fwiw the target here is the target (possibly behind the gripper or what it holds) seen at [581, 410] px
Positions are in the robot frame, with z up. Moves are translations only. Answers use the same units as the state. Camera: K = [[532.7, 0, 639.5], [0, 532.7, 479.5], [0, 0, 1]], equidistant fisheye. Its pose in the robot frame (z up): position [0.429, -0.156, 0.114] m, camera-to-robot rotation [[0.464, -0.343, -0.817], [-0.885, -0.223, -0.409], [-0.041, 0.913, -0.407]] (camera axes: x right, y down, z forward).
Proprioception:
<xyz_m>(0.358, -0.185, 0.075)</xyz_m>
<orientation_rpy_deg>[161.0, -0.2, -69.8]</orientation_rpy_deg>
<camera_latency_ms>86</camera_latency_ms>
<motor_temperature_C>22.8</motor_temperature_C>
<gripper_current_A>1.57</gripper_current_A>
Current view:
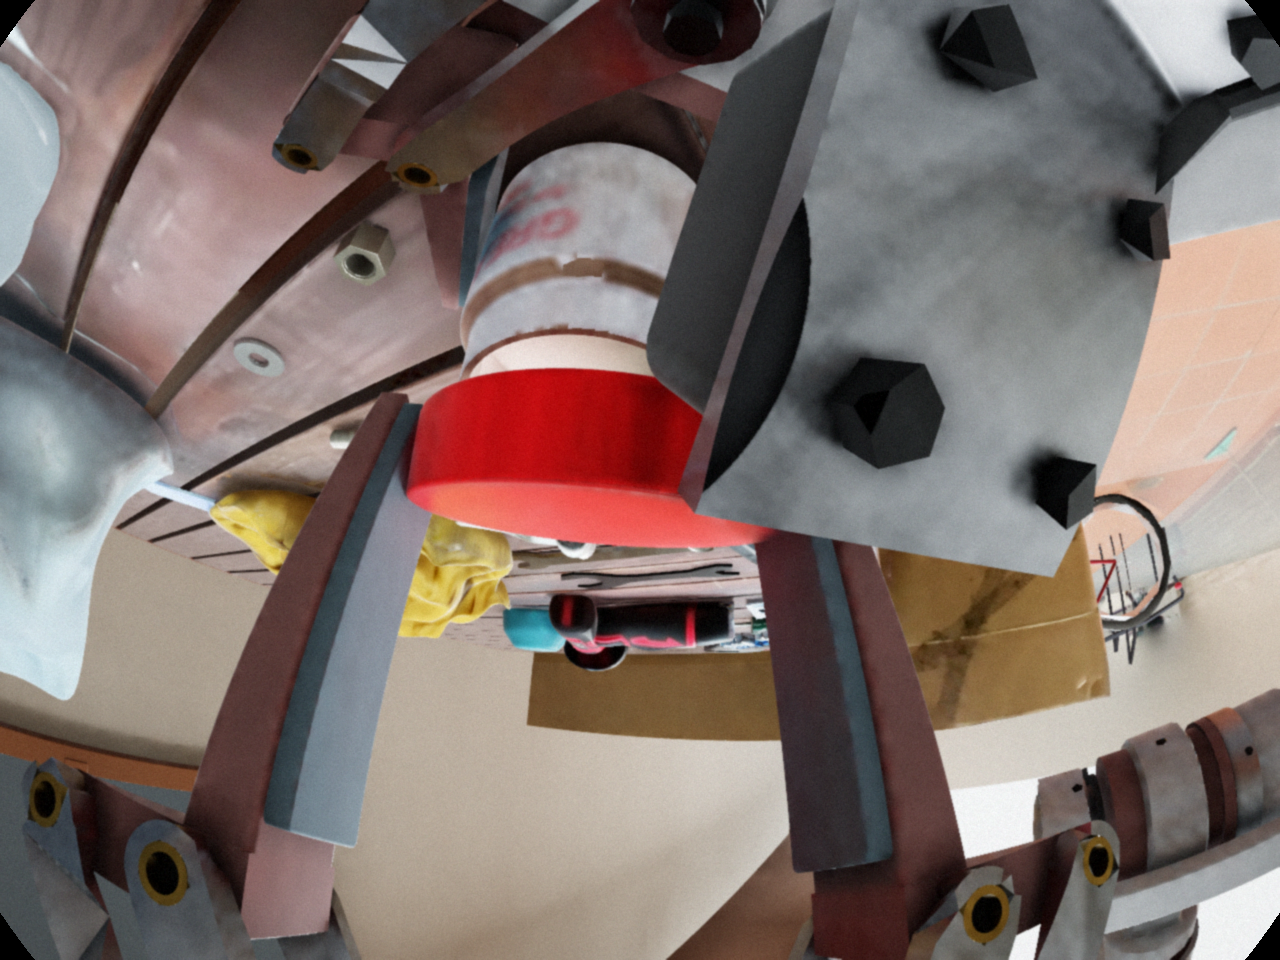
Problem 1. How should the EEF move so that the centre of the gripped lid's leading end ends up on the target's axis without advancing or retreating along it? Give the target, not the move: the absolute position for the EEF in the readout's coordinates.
(0.338, -0.188, 0.075)
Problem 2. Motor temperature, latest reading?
22.8 C
